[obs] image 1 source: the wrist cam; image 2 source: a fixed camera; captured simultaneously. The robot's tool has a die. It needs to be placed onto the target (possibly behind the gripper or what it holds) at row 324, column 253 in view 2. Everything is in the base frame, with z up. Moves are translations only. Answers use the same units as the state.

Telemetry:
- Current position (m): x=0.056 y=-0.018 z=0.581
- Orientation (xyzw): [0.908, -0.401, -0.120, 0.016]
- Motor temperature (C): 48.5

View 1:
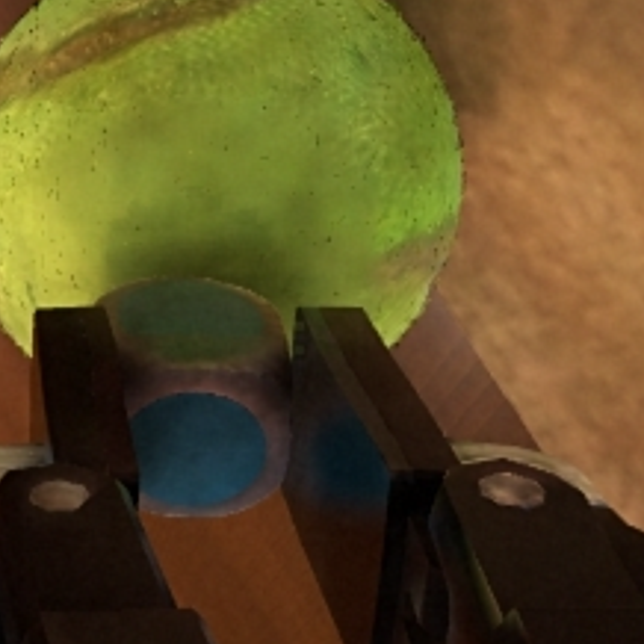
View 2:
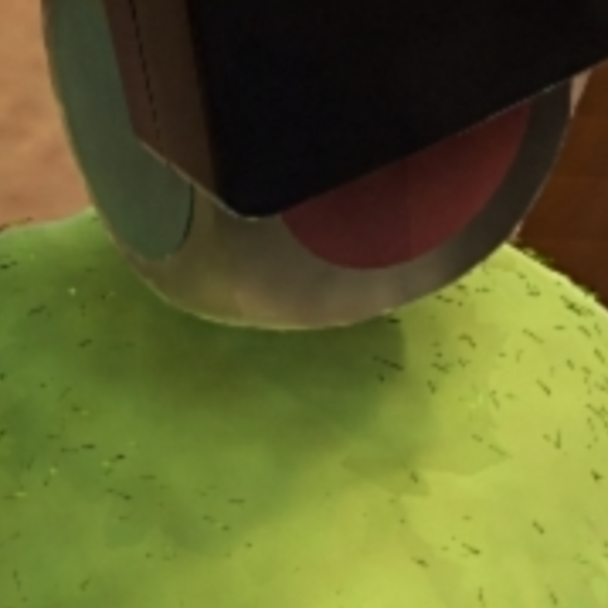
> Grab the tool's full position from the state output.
x=0.056 y=-0.018 z=0.581
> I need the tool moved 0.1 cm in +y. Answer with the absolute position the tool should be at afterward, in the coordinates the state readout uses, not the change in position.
x=0.056 y=-0.017 z=0.581
